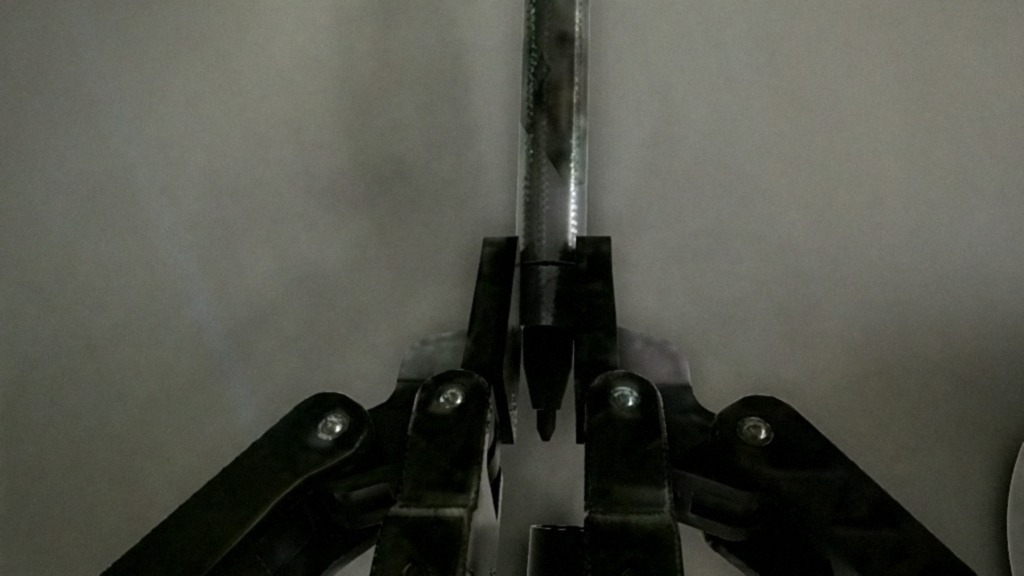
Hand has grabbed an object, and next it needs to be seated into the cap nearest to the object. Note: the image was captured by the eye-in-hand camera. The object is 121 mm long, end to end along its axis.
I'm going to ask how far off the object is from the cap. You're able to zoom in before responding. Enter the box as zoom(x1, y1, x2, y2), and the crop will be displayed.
zoom(390, 266, 700, 576)
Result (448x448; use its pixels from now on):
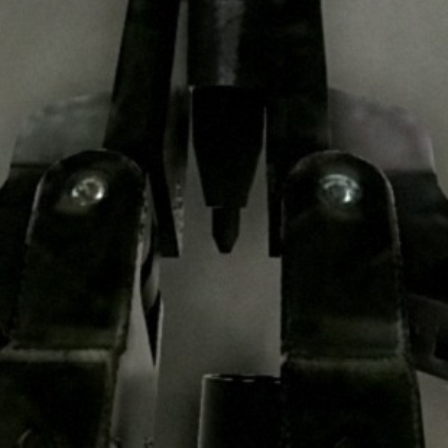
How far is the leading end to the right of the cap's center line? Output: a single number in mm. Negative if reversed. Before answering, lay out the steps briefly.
Leading end at [225, 254], cap at [259, 378]
Gap along the axis ≈ 16.6 mm
Pushed straight in, it lands at [221, 376]
Its miss has a component of 37.9 px to the left
Scale that way ≈ 7.2 px/mm
Offset = 37.9 / 7.2 = 5.3 mm
So: -5.3
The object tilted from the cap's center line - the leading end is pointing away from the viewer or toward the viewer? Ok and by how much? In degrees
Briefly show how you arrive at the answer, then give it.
Leading end at [225, 254]
30 mm back along its center line: [230, 48]
If it were straight, that would be at [230, 54]
The difference has a component of 7.2 px toward the viewer
At about 1.75 px/mm, that's 7.2 / 1.75 = 4.1 mm
Its back end leans asin(4.1 / 30) = 8° that way, so its leading end points away from the viewer
So: 8 deg away
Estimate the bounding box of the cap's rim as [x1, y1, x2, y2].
[210, 375, 309, 382]
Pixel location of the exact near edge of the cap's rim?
[260, 381]
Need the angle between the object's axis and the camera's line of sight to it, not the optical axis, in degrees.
86
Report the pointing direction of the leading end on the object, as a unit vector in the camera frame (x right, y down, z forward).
[-0.03, 0.99, -0.15]
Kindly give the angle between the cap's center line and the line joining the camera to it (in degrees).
87
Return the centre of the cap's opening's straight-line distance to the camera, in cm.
14.6 cm
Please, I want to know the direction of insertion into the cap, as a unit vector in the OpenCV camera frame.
[-0.04, 0.96, -0.28]
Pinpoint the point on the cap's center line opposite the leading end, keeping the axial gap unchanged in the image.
[261, 256]
